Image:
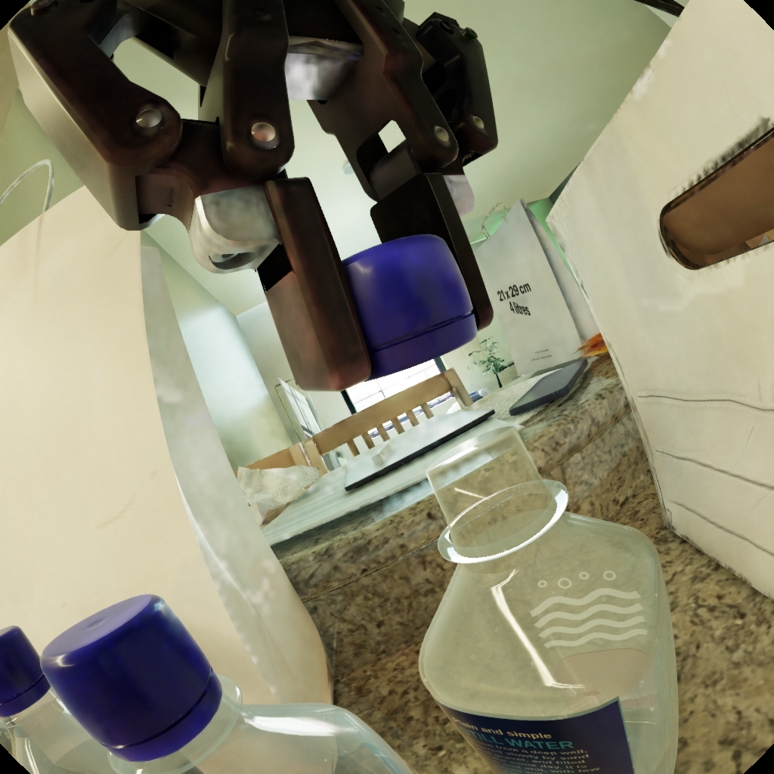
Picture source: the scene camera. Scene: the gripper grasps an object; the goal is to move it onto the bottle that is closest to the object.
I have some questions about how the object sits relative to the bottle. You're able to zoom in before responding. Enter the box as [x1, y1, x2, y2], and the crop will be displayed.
[260, 200, 670, 610]
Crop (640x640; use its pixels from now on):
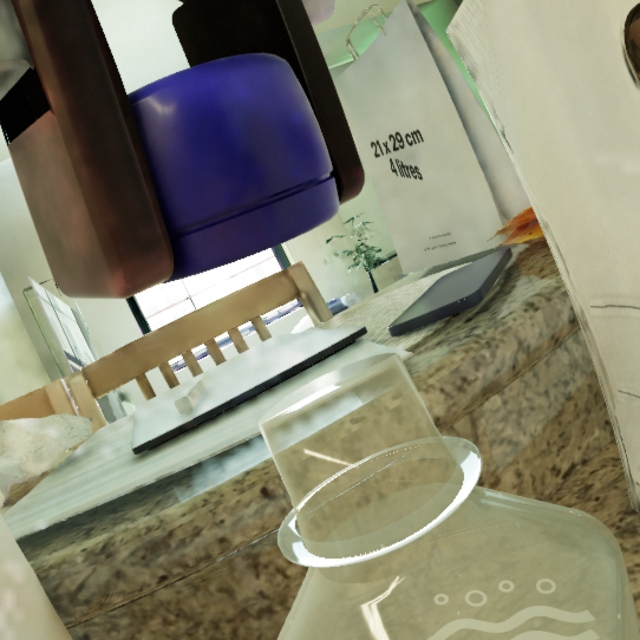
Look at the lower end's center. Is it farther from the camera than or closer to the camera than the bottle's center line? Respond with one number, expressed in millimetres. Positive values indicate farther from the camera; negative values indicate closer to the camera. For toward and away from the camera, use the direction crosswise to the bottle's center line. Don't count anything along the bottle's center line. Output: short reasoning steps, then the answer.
Lower end at [239, 246], bottle at [327, 389]
Gap along the axis ≈ 23.5 mm
Pushed straight on, it lands at [318, 405]
Its miss has a component of 9.8 px closer to the camera
Scale that way ≈ 1.53 px/mm
Offset = 9.8 / 1.53 = 6.4 mm
Answer: -6.4
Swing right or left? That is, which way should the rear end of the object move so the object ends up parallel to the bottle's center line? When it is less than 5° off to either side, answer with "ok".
Left
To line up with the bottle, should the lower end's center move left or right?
Right
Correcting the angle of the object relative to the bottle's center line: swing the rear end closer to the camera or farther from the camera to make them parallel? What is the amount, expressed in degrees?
Farther, 11°
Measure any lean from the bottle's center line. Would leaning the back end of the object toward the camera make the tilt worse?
Yes
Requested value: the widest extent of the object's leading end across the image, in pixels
217 px
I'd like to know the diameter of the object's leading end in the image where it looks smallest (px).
23 px
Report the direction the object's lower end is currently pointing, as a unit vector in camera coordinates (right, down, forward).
[0.36, 0.92, 0.15]
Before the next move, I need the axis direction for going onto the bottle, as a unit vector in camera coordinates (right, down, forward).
[0.45, 0.89, -0.05]
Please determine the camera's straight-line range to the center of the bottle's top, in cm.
8.3 cm
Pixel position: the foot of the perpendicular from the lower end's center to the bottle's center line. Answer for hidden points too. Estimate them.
[254, 243]
